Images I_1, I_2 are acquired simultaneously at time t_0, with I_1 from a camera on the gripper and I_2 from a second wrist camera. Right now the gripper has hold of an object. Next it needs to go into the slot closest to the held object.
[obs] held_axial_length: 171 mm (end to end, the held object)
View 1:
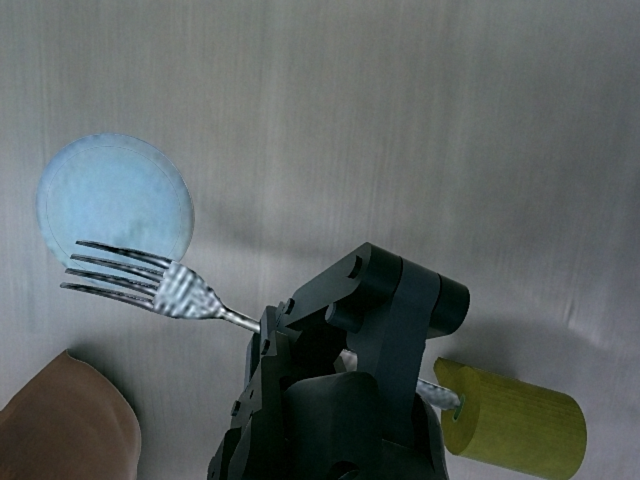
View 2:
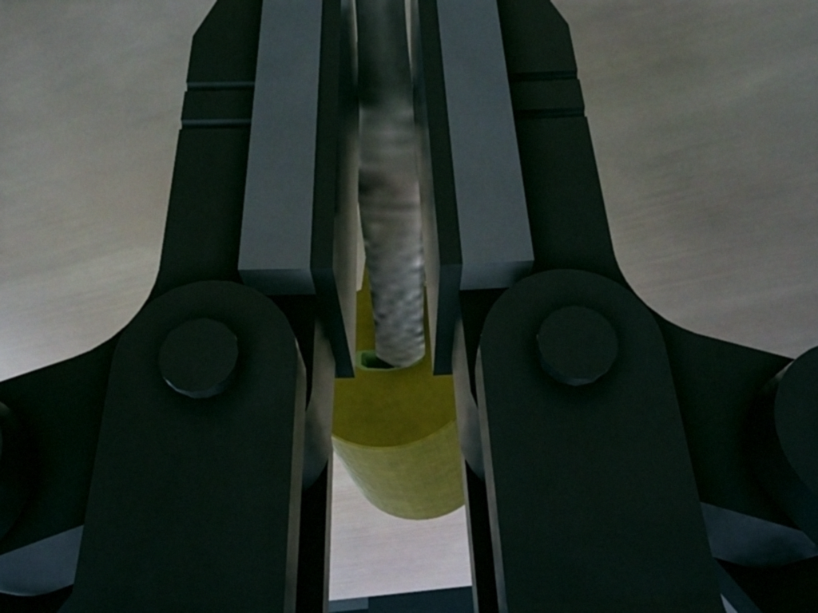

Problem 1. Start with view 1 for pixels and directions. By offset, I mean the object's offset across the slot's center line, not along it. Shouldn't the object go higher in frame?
No
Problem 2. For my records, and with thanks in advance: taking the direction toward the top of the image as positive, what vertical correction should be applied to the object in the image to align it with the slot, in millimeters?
-1.6 mm
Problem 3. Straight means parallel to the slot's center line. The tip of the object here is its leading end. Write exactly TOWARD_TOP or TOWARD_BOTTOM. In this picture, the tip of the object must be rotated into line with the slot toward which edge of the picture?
TOWARD_TOP
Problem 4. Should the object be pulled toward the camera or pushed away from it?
pushed
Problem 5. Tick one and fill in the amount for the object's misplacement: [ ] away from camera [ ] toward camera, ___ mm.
Toward camera, 3.5 mm
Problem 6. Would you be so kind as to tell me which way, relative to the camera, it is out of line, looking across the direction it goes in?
Toward the camera
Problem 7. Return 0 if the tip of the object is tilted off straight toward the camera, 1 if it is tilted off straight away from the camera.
1
